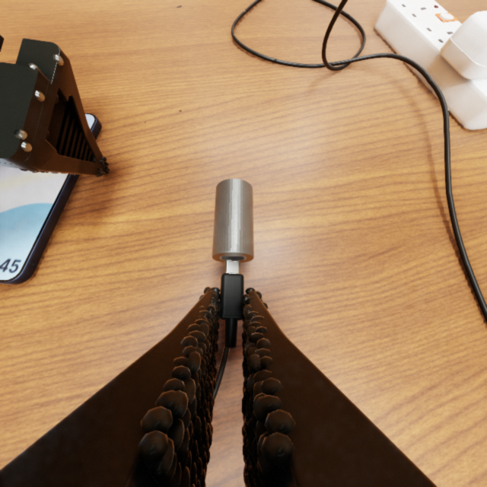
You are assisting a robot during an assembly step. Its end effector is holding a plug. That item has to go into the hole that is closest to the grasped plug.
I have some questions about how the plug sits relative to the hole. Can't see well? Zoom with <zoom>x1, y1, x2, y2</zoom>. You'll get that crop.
<zoom>160, 230, 290, 360</zoom>
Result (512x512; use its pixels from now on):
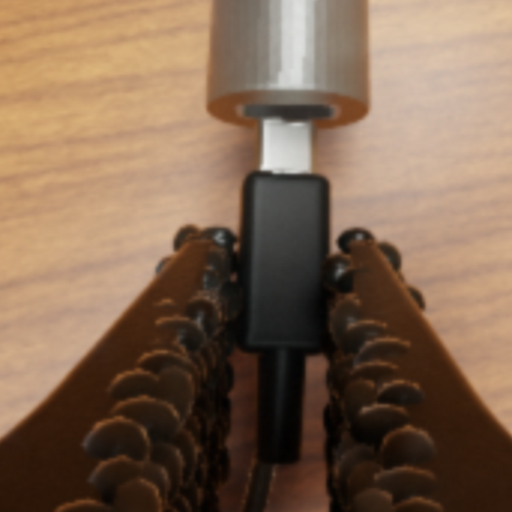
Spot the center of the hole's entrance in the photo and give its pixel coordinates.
(288, 111)
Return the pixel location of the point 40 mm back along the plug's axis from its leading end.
(278, 463)
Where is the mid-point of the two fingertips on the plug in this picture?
(282, 287)
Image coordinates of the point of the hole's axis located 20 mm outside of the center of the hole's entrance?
(284, 272)
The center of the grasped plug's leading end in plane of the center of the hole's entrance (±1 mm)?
Yes
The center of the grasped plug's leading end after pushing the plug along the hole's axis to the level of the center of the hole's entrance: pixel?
(287, 115)
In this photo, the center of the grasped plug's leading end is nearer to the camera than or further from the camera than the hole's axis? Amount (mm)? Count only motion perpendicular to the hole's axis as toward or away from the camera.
Further, 2 mm
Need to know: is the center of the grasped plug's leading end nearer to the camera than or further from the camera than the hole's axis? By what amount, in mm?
Further, 2 mm
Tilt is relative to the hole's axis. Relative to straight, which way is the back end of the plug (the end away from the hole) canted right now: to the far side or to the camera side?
Camera side
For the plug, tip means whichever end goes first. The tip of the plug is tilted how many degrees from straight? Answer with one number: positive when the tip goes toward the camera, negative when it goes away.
-5°
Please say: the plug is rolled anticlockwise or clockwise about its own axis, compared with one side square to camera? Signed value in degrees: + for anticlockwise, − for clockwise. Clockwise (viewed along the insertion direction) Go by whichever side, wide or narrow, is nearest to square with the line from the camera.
-10
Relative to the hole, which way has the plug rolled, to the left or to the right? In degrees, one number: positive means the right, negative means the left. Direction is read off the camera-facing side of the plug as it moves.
12
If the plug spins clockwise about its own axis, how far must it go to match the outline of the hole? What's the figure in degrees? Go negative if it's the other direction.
-12
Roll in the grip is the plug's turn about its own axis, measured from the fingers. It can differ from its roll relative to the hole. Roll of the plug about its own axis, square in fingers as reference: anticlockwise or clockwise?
Clockwise
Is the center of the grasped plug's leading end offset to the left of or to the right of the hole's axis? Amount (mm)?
0 mm
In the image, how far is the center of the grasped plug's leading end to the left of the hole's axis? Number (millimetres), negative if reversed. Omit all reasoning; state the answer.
0
